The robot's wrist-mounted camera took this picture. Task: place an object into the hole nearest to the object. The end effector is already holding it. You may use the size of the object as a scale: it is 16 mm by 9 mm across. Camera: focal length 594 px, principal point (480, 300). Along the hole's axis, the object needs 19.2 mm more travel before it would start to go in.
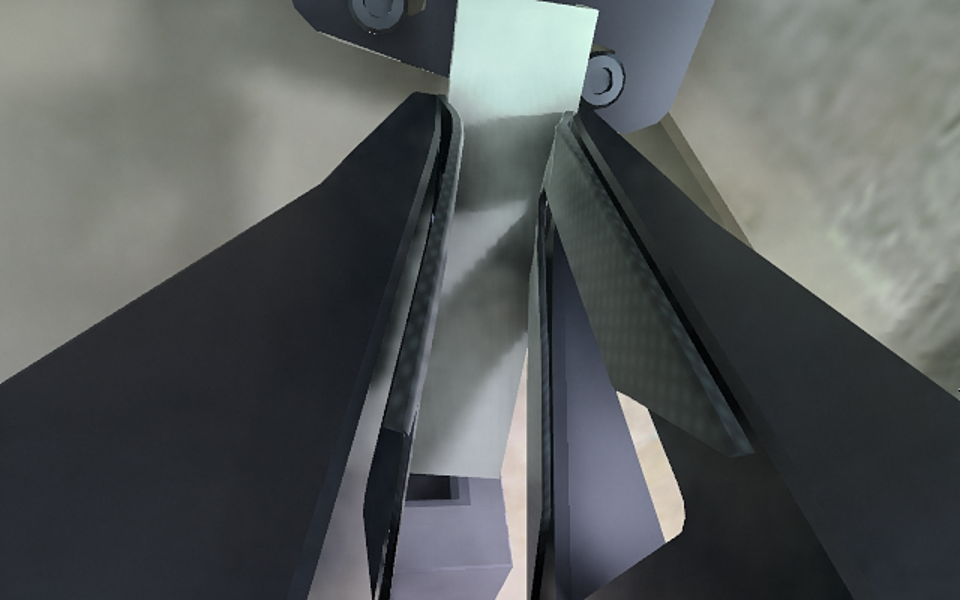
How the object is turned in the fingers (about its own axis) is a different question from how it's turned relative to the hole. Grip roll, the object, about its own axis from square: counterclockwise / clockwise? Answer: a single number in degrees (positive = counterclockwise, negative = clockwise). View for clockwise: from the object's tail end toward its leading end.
+2
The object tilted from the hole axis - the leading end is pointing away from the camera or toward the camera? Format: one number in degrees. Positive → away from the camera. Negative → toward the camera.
-18
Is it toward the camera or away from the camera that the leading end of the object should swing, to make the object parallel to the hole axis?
away
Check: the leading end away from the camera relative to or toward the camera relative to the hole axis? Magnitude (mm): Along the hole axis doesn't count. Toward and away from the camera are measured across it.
toward, 5.0 mm
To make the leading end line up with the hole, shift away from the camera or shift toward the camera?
away
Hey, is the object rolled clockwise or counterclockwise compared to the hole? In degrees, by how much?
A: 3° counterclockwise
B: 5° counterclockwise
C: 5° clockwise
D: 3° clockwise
C
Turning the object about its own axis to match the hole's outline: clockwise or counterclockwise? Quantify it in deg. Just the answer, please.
counterclockwise, 5°
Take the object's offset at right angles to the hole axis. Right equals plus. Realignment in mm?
-7.1 mm
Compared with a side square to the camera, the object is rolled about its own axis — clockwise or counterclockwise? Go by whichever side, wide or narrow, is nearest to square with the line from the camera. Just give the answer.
counterclockwise
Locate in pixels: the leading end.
(453, 457)
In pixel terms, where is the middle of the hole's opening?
(413, 473)
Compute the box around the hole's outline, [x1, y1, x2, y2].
[367, 448, 459, 502]
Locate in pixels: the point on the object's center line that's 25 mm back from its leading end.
(471, 342)
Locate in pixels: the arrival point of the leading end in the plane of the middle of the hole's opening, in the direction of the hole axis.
(443, 502)
